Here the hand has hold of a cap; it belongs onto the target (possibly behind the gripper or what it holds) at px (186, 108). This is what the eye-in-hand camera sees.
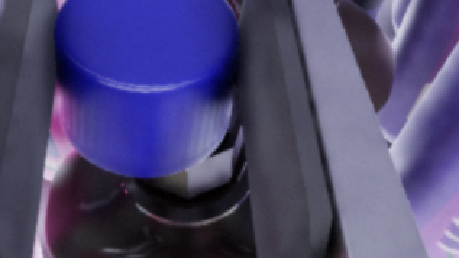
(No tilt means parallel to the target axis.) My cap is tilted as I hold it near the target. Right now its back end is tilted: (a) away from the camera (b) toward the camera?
a
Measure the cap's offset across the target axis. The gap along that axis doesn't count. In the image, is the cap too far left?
Yes
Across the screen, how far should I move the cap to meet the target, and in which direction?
7.2 mm to the right
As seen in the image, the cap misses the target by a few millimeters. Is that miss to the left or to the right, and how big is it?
To the left, 7.2 mm
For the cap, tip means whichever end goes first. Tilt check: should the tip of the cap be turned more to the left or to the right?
right
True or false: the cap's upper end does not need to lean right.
true
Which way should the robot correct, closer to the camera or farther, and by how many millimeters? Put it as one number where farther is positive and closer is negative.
+5.2 mm
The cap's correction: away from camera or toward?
Away from the camera.
